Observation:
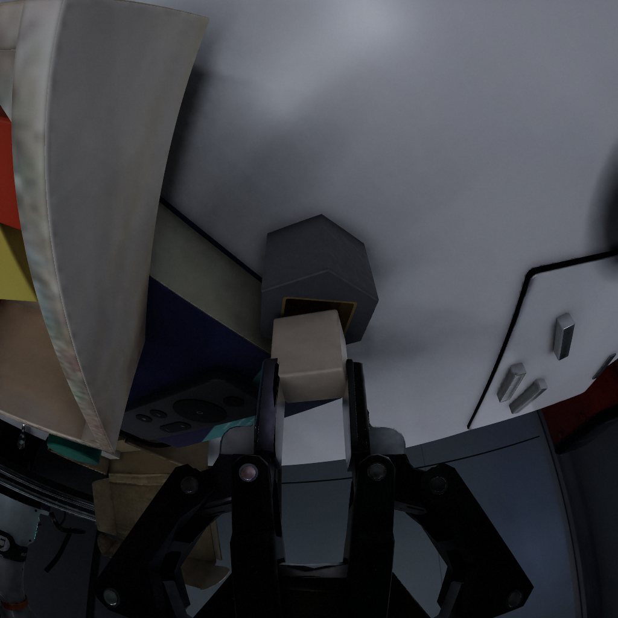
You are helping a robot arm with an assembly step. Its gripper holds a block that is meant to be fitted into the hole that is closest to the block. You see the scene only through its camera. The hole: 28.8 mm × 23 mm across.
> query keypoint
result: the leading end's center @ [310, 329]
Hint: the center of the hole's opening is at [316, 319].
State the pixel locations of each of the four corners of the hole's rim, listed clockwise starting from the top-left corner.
[285, 298], [354, 303], [342, 336], [281, 333]
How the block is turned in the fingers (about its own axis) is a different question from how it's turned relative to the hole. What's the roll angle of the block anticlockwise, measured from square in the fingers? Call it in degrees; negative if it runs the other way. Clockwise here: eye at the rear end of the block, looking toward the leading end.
13
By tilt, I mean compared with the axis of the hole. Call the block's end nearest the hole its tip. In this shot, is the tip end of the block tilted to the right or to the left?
It's tilted to the right.
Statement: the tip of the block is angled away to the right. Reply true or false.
true
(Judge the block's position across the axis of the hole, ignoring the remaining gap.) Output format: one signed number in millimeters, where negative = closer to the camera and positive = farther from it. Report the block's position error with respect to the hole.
1.6
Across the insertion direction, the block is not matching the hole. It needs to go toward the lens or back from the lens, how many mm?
Toward the lens, 1.6 mm.
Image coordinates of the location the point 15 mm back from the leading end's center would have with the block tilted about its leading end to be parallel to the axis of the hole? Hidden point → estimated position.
[312, 358]
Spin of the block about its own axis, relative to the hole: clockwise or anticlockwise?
anticlockwise
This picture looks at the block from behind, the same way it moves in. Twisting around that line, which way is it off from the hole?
Counterclockwise.
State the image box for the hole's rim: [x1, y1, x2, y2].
[281, 298, 354, 336]
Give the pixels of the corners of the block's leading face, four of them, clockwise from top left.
[273, 317], [336, 307], [345, 340], [288, 347]
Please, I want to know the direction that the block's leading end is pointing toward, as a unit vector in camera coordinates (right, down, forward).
[0.02, -0.73, 0.68]
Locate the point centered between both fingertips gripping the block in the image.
[314, 373]
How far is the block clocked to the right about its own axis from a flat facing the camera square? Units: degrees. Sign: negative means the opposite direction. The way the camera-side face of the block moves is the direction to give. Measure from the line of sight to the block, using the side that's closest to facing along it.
-15
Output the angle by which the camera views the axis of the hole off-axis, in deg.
50
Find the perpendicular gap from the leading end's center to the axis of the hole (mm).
3.0
